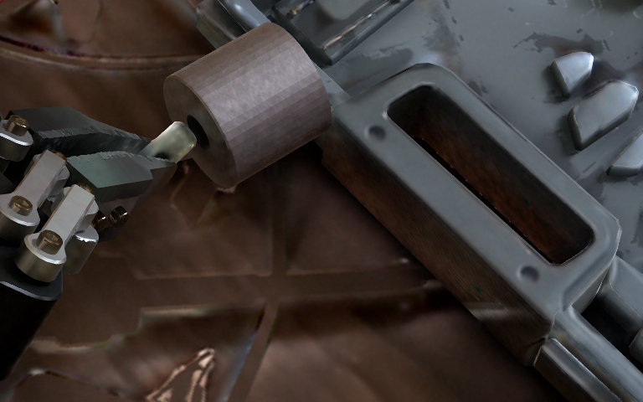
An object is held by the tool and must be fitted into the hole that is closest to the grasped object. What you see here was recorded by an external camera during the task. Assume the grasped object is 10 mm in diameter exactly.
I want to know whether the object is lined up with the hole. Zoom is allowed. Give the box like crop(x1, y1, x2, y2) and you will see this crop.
crop(110, 90, 210, 190)
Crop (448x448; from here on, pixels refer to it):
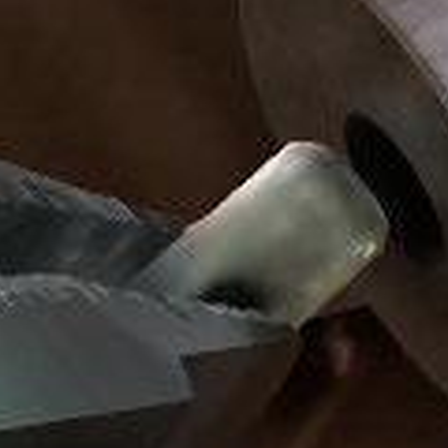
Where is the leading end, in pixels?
(345, 189)
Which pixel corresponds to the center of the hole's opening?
(395, 193)
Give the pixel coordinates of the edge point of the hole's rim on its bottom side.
(440, 272)
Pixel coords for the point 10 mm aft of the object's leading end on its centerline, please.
(231, 290)
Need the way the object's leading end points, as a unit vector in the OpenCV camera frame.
[0.68, -0.65, 0.34]
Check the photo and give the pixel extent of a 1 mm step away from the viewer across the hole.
4.9
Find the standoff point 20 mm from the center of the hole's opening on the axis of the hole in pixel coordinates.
(127, 346)
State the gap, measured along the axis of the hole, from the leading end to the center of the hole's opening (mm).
2.0
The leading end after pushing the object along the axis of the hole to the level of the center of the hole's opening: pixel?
(371, 174)
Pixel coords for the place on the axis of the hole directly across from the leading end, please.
(369, 208)
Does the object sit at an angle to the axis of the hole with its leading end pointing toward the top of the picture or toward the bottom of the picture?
Up
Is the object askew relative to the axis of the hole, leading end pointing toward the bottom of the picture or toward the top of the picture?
Up
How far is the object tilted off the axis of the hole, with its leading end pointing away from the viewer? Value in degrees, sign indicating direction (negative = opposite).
1
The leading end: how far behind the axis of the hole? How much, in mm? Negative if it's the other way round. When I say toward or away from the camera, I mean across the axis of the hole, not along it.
2.3
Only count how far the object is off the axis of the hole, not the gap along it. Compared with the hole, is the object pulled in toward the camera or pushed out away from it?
Pushed out
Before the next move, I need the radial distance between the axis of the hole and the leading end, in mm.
2.9
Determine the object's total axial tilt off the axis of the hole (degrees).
11
